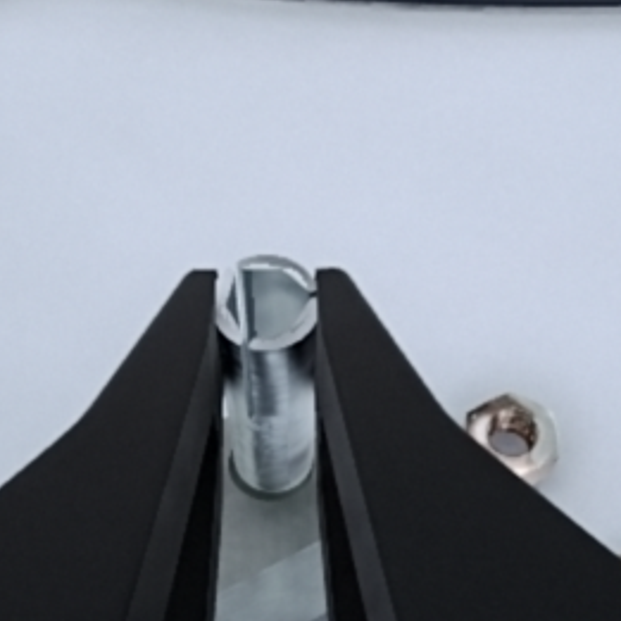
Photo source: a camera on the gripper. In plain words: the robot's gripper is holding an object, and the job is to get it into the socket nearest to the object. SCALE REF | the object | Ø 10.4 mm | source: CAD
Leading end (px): (273, 456)
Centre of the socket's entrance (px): (270, 464)
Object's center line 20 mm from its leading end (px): (270, 403)
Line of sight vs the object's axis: 19 degrees
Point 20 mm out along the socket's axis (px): (269, 393)
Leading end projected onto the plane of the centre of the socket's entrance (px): (273, 480)
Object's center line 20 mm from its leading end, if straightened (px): (272, 379)
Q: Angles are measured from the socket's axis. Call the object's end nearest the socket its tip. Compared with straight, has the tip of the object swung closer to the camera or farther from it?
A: farther
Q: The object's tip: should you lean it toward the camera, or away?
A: toward
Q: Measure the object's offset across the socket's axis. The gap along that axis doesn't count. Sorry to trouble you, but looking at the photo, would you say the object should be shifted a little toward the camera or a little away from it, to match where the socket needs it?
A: away
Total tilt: 9 degrees
